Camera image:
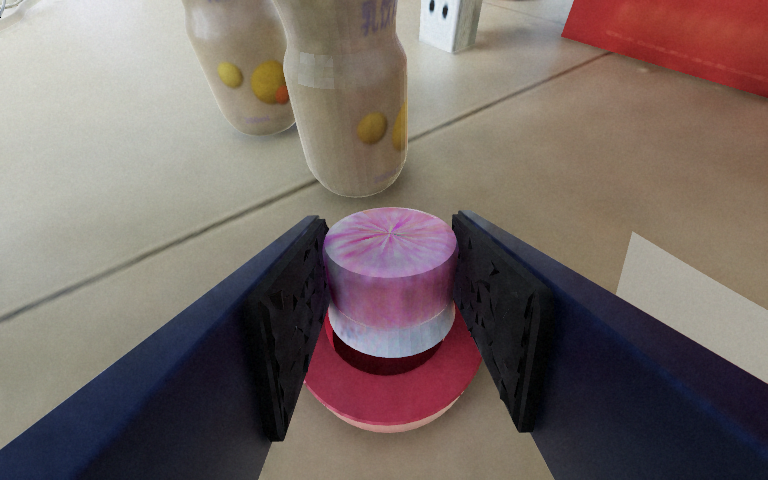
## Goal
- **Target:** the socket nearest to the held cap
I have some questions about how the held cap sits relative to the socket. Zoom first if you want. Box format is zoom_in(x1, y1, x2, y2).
zoom_in(250, 170, 520, 440)
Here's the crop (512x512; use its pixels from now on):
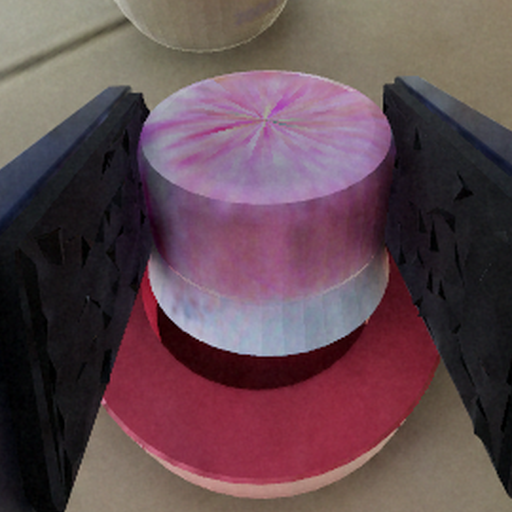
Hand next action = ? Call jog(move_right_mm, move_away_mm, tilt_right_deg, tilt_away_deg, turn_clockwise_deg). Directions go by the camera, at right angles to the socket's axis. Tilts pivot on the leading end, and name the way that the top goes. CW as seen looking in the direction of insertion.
jog(-1.8, 2.0, -2, -19, 0)
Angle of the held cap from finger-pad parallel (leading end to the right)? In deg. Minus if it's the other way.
0
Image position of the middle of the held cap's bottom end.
x=268, y=252
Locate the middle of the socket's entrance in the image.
x=258, y=264
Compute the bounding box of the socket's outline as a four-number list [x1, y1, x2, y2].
[141, 168, 376, 389]
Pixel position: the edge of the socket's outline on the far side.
x=252, y=168
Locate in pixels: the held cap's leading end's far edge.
x=261, y=180
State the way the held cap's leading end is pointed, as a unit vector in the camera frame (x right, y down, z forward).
[0.02, 0.84, 0.54]
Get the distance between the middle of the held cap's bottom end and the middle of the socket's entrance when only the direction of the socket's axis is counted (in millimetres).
8.6 mm
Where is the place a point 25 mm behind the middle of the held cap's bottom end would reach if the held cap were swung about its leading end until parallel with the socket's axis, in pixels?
x=264, y=164
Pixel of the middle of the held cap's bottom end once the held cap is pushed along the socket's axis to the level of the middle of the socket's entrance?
x=269, y=274
